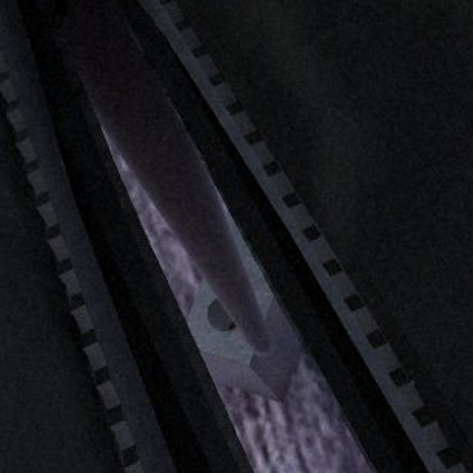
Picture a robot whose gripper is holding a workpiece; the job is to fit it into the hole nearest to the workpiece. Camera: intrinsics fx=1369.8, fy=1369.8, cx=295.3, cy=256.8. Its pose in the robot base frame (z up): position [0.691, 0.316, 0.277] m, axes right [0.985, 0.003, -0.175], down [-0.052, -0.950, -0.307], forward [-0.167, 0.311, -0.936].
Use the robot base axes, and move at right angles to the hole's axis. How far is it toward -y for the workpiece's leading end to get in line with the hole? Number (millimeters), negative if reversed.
-7.3
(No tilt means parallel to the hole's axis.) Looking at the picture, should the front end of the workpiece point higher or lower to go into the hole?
lower
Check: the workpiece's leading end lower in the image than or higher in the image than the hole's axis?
Lower
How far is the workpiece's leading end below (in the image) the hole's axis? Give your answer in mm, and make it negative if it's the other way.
7.3
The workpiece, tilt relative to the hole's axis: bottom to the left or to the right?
Left
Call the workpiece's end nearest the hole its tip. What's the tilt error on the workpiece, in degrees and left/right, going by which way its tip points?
7° left
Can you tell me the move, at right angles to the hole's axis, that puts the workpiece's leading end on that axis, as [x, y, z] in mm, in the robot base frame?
[-7.7, 7.3, 0.0]
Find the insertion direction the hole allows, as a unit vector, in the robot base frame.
[0.00, 0.00, -1.00]
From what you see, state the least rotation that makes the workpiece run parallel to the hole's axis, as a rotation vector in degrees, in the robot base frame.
[-6, -7, 0]
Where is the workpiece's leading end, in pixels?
(264, 348)
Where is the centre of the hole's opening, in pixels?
(225, 313)
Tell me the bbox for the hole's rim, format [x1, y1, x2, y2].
[207, 295, 243, 331]
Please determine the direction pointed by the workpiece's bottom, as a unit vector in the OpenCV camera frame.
[0.05, 0.21, 0.98]
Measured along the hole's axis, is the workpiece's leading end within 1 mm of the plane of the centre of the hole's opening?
Yes
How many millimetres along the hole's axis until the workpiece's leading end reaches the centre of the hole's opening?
0.5 mm
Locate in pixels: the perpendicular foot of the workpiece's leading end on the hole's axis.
(224, 312)
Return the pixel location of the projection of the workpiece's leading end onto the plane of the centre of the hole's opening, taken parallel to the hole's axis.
(264, 349)
